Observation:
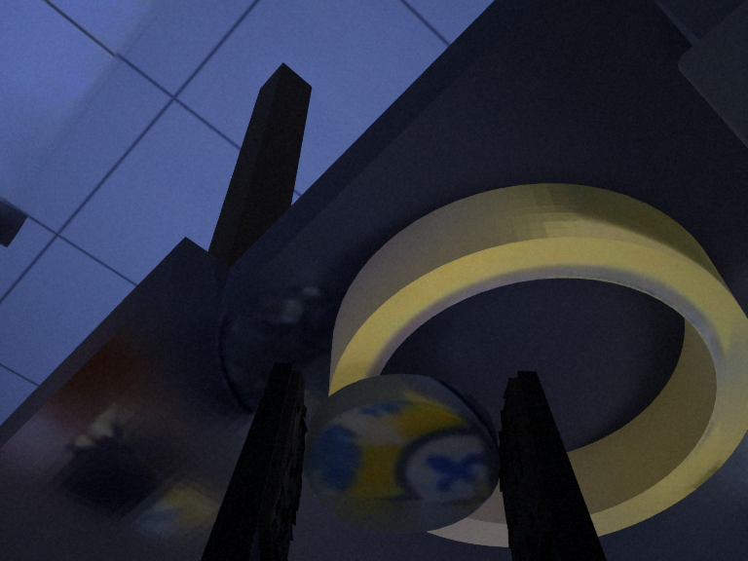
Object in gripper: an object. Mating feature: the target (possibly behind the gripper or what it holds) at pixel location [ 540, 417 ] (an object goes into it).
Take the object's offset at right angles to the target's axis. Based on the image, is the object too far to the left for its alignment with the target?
Yes

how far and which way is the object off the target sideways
32.9 mm left

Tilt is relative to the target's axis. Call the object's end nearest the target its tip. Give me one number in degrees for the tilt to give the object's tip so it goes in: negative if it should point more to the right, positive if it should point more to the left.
+2°

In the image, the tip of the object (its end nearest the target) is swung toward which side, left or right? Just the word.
right
